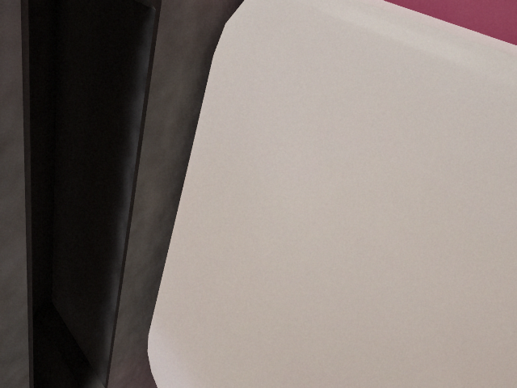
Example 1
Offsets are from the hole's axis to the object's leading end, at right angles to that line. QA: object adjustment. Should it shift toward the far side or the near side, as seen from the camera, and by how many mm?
Near side, 7.3 mm
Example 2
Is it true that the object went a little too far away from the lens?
Yes
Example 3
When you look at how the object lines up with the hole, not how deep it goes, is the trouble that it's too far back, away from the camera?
Yes
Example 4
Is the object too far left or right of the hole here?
right
